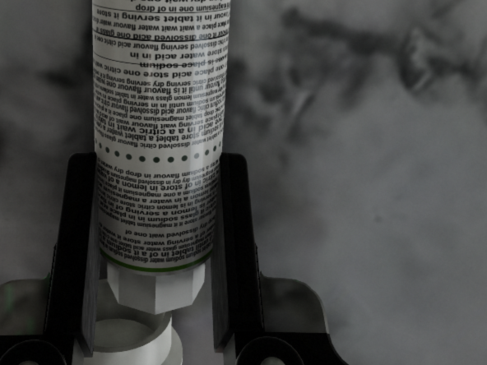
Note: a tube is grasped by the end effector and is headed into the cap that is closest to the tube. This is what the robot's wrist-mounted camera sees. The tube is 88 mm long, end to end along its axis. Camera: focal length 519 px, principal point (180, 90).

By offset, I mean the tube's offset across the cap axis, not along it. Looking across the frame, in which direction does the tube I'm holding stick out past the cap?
To the right.
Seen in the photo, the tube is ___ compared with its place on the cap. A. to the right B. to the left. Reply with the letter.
A
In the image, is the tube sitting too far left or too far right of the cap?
Right
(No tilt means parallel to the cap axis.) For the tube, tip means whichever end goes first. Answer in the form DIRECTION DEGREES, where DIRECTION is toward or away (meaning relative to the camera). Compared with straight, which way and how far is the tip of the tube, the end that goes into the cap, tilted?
away 3.2
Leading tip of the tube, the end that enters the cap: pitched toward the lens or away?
Away
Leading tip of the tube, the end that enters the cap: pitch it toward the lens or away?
Toward the lens
